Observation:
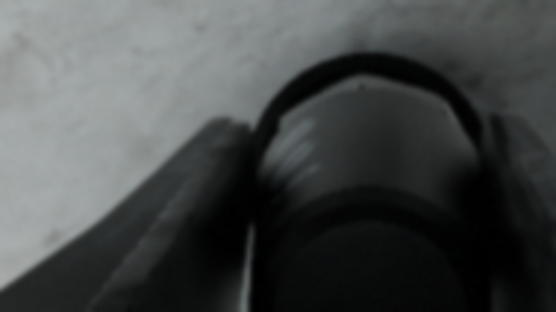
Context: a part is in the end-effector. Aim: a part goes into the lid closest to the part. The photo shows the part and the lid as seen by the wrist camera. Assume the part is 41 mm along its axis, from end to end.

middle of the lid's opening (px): (370, 179)
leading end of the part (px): (372, 182)
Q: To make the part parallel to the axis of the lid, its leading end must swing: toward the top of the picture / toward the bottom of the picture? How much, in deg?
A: 12.5 deg down
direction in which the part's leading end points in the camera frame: [-0.01, -0.08, 1.00]
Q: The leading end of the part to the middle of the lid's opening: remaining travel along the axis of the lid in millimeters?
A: Unclear when looking along the axis: about 5 to 23 mm. A look from the side would settle it.
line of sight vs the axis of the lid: 6.2 deg
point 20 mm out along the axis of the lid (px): (369, 197)
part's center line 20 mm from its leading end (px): (371, 237)
